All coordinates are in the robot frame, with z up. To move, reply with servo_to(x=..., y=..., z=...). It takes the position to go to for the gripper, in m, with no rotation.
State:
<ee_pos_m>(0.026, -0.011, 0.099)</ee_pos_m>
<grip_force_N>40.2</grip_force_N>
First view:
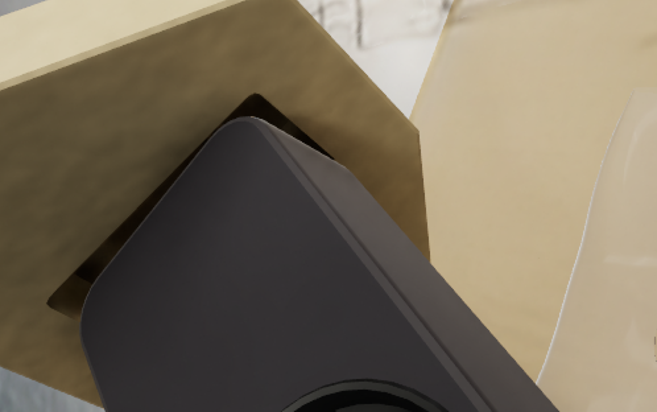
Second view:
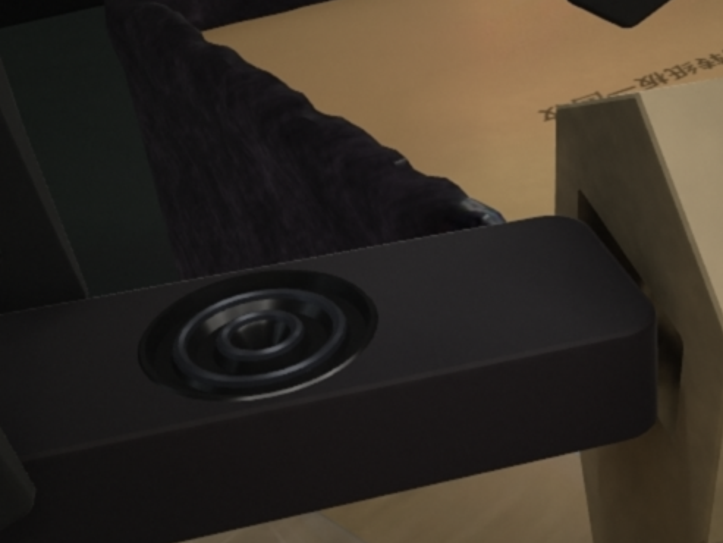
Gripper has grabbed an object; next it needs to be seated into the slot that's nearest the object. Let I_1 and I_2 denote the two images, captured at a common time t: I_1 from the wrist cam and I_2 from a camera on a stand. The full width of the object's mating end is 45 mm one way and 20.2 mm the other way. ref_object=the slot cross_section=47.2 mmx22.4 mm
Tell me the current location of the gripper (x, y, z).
(0.026, -0.011, 0.099)
